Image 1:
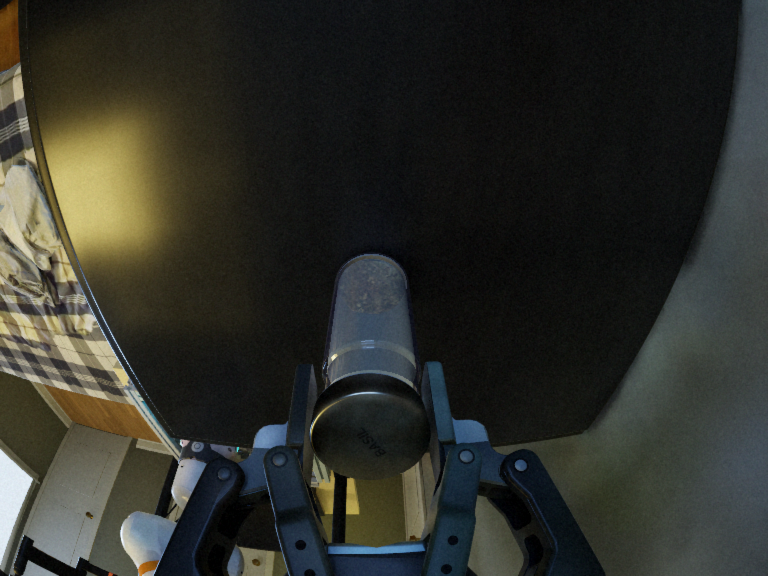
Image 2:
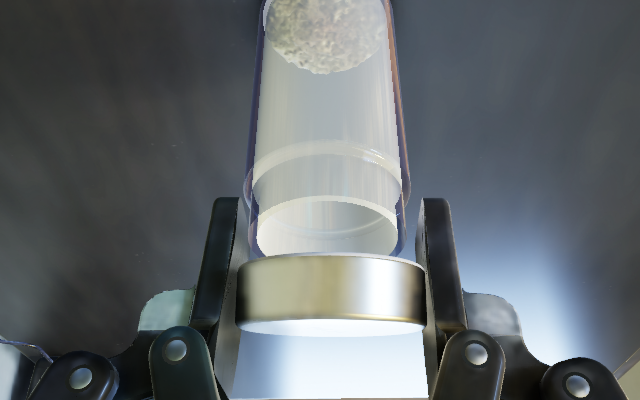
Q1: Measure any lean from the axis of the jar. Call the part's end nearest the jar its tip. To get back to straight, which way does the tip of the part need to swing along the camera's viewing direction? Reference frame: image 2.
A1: Away from the camera

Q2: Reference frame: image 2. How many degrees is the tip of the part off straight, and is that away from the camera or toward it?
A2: 17.4°, toward the camera

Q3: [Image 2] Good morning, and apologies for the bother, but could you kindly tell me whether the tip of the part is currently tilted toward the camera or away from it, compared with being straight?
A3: Toward

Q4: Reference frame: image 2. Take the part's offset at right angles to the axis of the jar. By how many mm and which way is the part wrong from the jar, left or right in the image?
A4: 0.9 mm right
